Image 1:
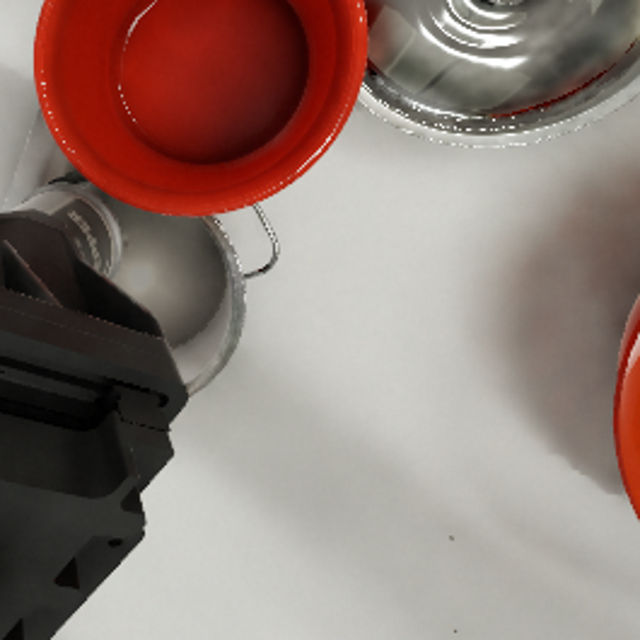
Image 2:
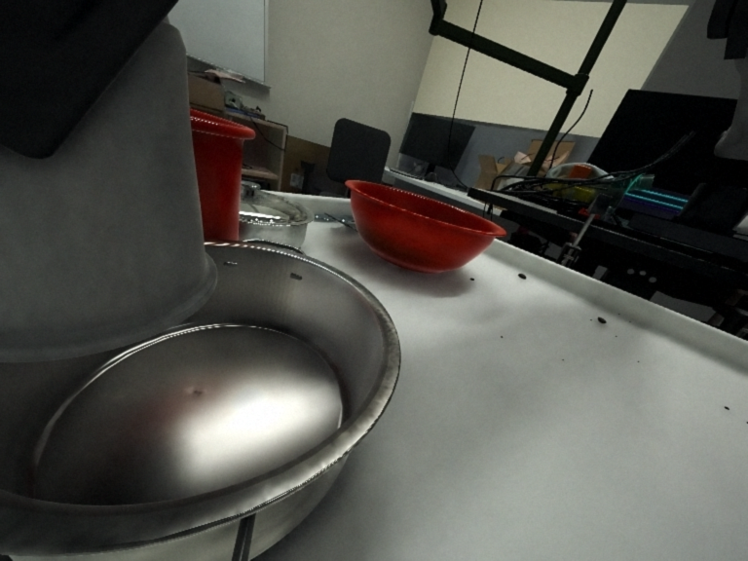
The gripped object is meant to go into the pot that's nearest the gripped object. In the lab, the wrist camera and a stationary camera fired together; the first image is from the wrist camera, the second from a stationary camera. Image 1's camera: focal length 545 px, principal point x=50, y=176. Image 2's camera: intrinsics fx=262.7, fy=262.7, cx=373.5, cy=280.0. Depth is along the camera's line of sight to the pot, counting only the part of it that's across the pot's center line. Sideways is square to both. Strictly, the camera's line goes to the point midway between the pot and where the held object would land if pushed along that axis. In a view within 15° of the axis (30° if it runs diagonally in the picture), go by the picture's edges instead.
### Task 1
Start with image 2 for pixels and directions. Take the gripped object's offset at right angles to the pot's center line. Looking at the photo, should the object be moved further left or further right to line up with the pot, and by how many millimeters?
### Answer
Further right, 25.2 mm

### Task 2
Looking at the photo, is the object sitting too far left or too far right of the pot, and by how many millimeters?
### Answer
Too far left, 25.2 mm

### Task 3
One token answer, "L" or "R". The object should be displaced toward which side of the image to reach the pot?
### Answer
R

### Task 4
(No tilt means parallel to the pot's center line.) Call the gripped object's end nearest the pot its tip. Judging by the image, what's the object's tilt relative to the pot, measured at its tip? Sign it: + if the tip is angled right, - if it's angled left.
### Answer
3°

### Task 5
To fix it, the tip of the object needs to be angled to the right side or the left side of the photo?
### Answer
It needs to be angled to the left side.

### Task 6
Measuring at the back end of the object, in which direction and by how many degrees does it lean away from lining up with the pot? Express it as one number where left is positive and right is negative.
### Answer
+3°

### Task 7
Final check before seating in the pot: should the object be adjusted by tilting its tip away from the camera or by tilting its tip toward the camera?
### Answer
It should be adjusted by tilting its tip 5° toward the camera.

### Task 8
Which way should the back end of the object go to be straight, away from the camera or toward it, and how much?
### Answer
Away from the camera, 5 degrees.

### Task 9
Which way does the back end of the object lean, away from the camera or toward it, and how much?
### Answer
Toward the camera, 5 degrees.
